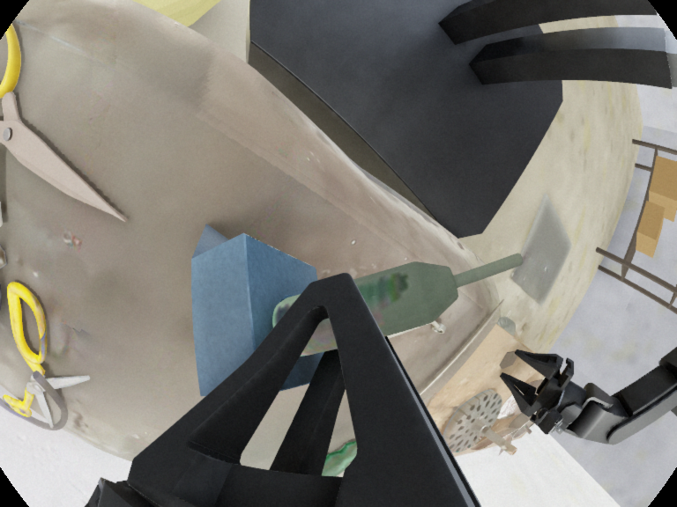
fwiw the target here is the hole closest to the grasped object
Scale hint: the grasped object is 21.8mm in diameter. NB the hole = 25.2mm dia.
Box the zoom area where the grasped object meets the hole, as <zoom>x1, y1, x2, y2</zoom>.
<zoom>240, 147, 600, 507</zoom>
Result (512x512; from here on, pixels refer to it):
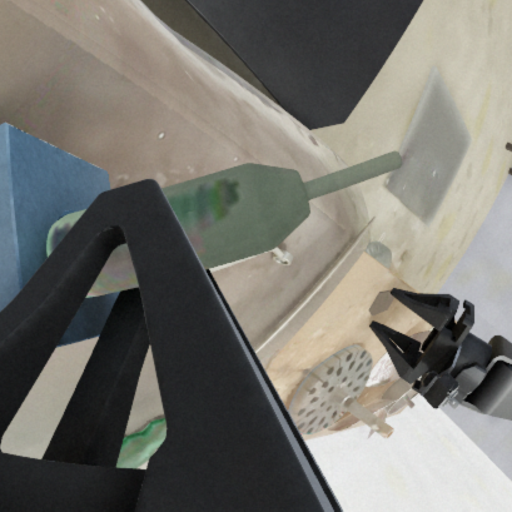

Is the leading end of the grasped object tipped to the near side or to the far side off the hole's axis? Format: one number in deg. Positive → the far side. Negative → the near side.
-2

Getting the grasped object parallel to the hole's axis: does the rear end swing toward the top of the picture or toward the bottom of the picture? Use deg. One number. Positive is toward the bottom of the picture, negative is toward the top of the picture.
0

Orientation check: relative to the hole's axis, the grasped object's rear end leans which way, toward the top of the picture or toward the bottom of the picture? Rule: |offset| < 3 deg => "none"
none

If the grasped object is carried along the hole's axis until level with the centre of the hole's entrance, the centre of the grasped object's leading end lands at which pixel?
(63, 259)

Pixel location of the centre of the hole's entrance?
(81, 253)

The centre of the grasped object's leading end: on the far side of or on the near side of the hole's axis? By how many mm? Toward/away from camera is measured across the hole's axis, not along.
Near side, 9 mm

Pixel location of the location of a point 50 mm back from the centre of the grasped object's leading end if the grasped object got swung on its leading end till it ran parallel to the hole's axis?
(263, 206)

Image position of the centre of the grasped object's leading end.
(68, 258)

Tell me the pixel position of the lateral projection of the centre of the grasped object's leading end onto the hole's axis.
(86, 252)

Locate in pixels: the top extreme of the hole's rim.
(70, 209)

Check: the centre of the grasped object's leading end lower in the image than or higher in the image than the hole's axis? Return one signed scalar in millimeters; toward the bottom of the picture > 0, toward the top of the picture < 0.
1

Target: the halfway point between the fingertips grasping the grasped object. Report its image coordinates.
(149, 219)
